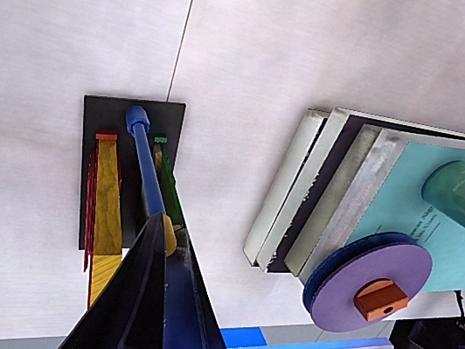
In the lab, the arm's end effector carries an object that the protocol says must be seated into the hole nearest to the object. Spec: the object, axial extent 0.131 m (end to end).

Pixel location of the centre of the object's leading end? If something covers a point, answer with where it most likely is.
(138, 126)
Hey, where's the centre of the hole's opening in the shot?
(138, 127)
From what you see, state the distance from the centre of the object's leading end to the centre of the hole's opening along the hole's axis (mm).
0.3
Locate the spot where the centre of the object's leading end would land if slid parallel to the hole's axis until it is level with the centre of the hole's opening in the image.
(138, 126)
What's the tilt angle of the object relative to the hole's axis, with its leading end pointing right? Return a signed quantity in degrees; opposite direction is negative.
0
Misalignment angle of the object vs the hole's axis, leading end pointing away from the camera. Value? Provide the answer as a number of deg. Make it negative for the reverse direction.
-1
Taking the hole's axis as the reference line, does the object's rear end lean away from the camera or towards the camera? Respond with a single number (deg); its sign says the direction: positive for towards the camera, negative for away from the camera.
-1
